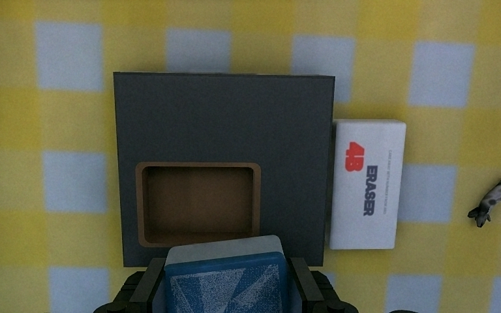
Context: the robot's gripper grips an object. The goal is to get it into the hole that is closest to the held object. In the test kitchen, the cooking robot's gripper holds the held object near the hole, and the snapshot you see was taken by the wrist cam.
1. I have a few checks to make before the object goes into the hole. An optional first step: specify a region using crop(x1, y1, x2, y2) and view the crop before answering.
crop(90, 13, 390, 313)
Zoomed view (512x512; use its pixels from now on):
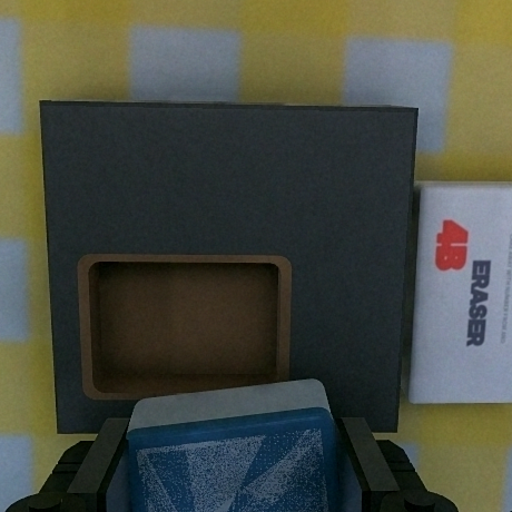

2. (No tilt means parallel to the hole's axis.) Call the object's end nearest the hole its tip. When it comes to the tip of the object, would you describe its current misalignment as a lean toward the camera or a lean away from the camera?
Toward

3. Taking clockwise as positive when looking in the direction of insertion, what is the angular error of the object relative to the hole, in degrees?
-7°

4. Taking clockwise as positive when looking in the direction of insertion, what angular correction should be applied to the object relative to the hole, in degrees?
7°

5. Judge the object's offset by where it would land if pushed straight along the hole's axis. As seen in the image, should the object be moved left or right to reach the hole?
Left

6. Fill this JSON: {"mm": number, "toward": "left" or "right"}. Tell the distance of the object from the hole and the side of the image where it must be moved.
{"mm": 14, "toward": "left"}

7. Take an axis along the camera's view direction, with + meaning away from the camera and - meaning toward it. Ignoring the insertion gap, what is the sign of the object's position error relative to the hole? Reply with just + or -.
+

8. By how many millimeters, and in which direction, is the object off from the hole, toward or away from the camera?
25 mm away from the camera

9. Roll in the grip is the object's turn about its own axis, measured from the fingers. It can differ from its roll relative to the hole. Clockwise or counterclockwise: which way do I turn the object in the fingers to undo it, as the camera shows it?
clockwise

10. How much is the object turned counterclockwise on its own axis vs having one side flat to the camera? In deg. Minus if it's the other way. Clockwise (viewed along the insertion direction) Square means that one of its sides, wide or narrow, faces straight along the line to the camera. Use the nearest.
8
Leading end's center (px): (236, 445)
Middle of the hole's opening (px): (185, 329)
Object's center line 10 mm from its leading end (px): (236, 469)
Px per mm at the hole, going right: 4.4
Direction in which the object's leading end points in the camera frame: [-0.04, -0.25, 0.97]
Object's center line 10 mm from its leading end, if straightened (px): (236, 468)
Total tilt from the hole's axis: 2°
